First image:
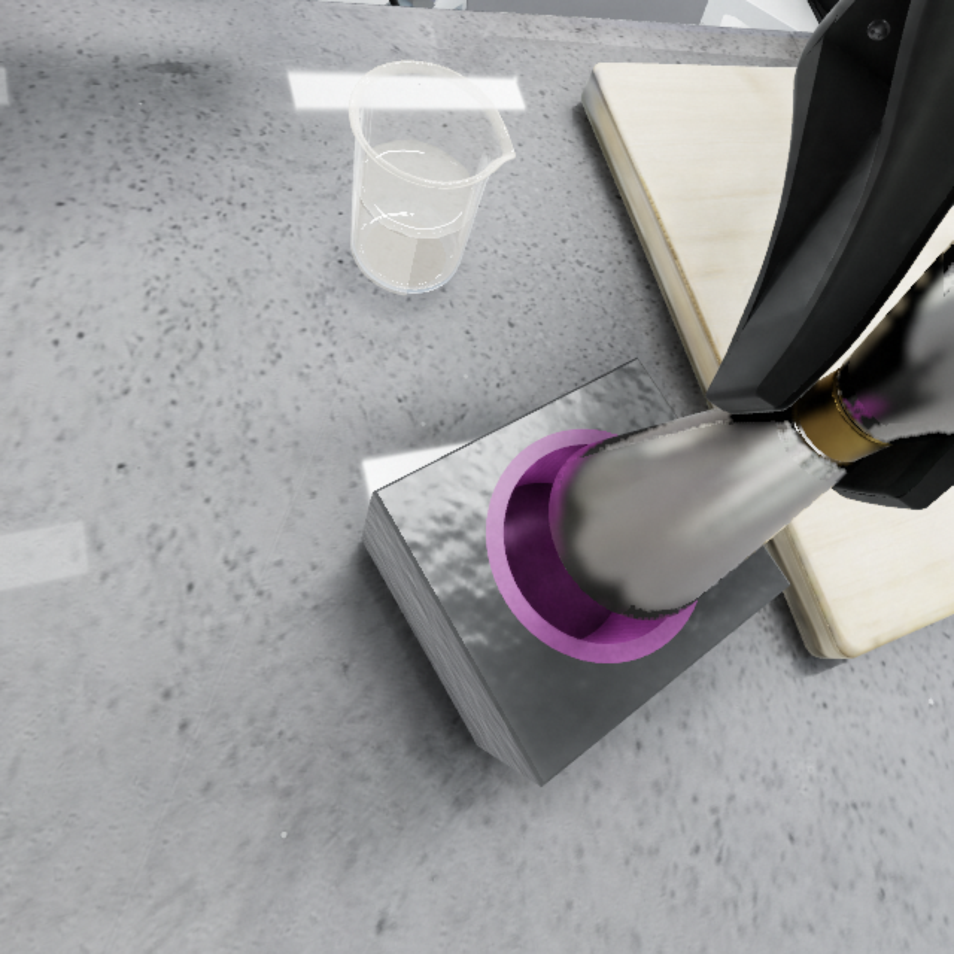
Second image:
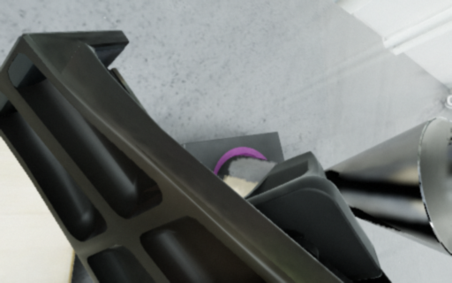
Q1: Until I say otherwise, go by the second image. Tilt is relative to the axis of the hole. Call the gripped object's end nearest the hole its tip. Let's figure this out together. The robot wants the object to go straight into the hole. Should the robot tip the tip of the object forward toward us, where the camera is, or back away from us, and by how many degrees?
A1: Forward toward us, 5 degrees.

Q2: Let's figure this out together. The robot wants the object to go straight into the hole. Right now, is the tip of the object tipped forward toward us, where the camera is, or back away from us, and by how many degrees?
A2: Back away from us, 5 degrees.

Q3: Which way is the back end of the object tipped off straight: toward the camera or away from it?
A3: The back end is tipped toward the camera.

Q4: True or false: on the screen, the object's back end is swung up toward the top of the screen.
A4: False

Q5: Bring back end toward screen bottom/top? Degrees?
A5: Toward screen top, 3°

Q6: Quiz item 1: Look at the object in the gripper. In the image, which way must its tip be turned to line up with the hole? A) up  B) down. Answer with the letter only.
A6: B

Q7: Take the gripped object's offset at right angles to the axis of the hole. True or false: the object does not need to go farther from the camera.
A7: False

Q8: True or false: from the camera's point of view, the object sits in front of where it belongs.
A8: True

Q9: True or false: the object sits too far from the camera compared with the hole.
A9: False
